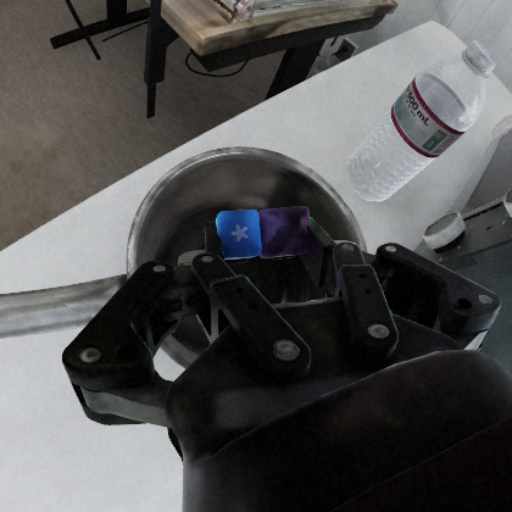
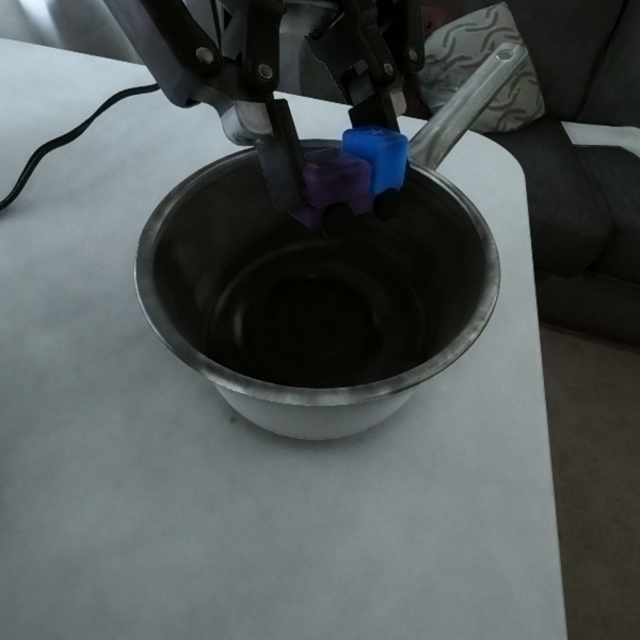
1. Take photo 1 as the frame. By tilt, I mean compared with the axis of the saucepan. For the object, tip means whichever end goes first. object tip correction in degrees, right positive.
-8

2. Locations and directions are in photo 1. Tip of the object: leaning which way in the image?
Right

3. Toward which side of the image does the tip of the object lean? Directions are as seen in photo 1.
Right

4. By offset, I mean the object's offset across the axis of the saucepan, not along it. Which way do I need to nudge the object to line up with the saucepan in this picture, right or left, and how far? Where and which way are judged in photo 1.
Right, 6.2 mm

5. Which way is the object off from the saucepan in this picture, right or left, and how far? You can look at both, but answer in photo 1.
Left, 6.2 mm

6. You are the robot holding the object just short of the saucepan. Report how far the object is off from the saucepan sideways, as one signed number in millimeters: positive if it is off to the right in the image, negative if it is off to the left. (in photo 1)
-6.2 mm

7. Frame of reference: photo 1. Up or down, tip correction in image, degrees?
Down 11°

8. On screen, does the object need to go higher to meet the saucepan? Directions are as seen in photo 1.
No

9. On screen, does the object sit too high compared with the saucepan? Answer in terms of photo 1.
Yes
